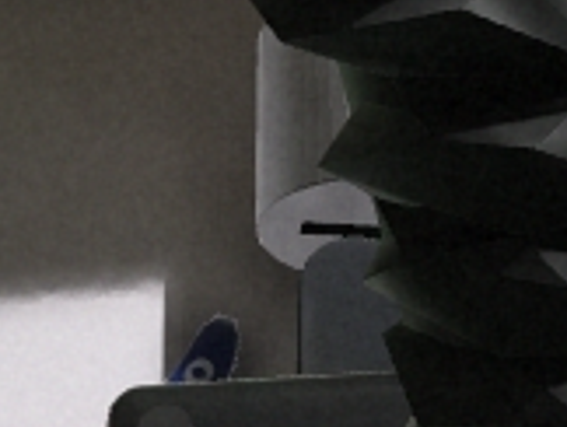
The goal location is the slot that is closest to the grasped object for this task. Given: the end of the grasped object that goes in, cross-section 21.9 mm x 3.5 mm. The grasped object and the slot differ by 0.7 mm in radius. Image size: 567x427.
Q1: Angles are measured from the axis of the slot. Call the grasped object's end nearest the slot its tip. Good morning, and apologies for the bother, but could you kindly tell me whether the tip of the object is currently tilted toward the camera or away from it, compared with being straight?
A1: Away

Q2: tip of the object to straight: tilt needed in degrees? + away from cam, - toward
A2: -8°

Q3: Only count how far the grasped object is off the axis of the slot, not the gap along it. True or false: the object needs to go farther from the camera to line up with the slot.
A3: True

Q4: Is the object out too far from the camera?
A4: No
